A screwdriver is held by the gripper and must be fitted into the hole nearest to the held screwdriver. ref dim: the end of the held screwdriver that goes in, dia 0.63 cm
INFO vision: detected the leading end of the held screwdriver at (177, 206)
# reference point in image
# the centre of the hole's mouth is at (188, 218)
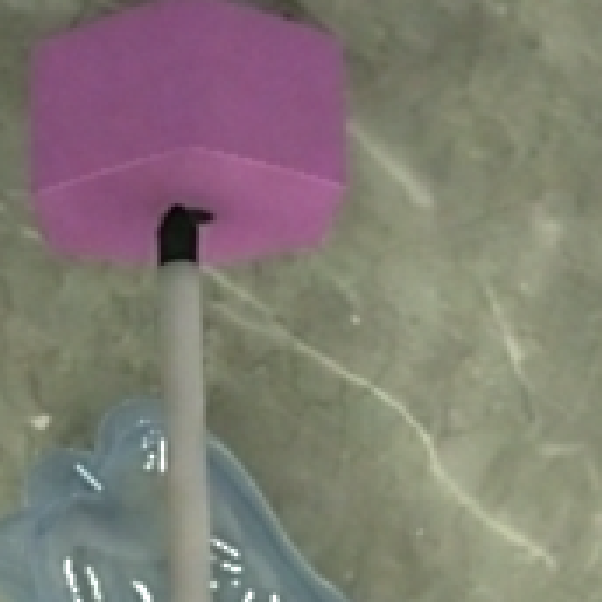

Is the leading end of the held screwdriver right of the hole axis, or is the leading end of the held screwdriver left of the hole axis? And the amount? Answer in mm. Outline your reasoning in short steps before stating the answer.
Leading end at (177, 206), hole at (188, 218)
Gap along the axis ≈ 0.6 mm
Pushed straight in, it lands at (177, 203)
Its miss has a component of 10.9 px left
Scale that way ≈ 6.97 px/mm
Offset = 10.9 / 6.97 = 1.6 mm
Answer: Left, 1.6 mm
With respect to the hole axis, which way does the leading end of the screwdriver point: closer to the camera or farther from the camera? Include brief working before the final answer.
If it were straight, the screwdriver would be seen about 65° from end-on
It's seen about 57° from end-on
Its rear end leans 65 - 57 = 8° closer to the camera, so its leading end points farther from the camera
Answer: Farther
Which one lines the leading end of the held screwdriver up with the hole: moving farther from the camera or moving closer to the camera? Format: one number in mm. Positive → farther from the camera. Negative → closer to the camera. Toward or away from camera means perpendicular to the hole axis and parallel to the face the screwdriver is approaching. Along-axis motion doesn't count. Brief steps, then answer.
Leading end at (177, 206), hole at (188, 218)
Gap along the axis ≈ 0.6 mm
Pushed straight in, it lands at (177, 203)
Its miss has a component of 15.3 px closer to the camera
Scale that way ≈ 2.47 px/mm
Offset = 15.3 / 2.47 = 6.2 mm
Answer: 6.2
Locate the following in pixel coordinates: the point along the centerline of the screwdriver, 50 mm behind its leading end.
(186, 507)
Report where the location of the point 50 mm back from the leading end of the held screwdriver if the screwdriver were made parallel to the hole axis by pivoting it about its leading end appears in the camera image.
(184, 516)
